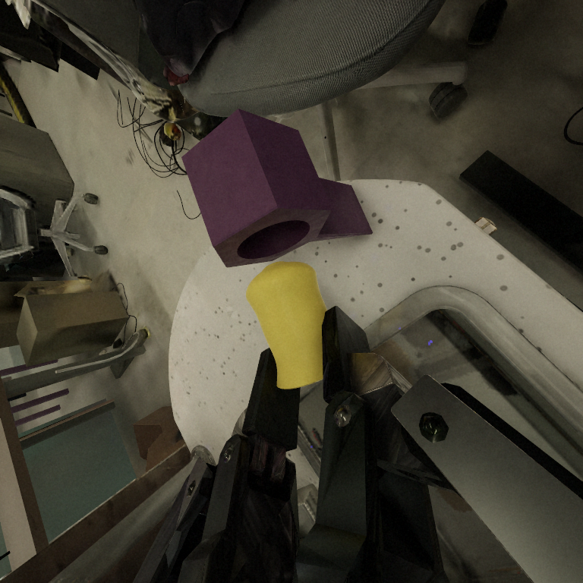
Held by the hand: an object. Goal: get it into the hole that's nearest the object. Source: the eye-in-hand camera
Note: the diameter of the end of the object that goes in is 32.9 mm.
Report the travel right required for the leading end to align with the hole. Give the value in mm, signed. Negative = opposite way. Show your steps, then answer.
Leading end at [273, 264], hole at [274, 241]
Gap along the axis ≈ 9.8 mm
Pushed straight in, it lands at [265, 245]
Its miss has a component of 9.2 px left
Scale that way ≈ 2.18 px/mm
Offset = 9.2 / 2.18 = 4.2 mm
Answer: 4.2
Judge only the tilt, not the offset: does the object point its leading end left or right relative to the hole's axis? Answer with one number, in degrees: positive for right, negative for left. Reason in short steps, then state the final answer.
Leading end at [273, 264]
30 mm back along its center line: [297, 327]
If it were straight, that would be at [297, 327]
The difference has a component of 0.5 px right
At about 2.29 px/mm, that's 0.5 / 2.29 = 0.2 mm
Its back end leans asin(0.2 / 30) = 0° that way
Answer: 0
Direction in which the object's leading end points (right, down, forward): [-0.37, -0.92, 0.12]
